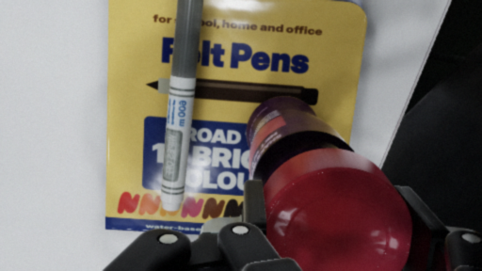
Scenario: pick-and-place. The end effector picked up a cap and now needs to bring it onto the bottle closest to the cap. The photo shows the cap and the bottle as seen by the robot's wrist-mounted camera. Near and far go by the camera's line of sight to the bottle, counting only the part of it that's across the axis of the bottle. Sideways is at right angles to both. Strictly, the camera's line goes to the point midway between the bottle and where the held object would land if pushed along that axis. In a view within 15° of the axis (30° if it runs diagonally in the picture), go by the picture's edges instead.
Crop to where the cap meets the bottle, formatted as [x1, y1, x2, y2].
[250, 61, 460, 271]
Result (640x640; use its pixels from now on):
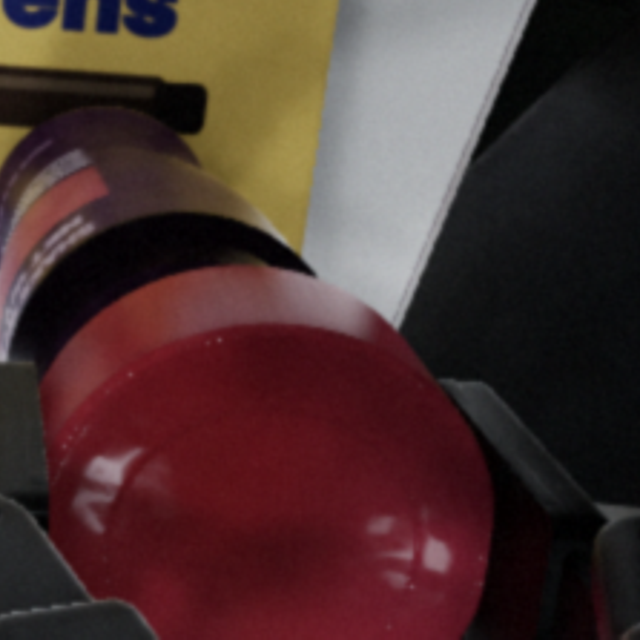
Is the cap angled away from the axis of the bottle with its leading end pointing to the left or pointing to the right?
right
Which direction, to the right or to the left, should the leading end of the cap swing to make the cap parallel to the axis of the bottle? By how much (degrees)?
3 deg left
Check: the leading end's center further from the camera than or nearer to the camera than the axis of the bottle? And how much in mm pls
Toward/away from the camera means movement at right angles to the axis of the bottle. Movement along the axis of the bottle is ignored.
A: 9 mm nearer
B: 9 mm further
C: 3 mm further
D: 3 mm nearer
D
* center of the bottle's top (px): [191, 408]
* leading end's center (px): [230, 463]
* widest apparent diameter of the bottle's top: 307 px
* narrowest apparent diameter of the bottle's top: 280 px
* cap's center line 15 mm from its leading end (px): [252, 525]
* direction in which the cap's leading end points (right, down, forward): [0.03, -0.27, 0.96]
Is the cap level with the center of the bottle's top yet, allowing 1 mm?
no
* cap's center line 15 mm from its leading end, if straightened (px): [260, 522]
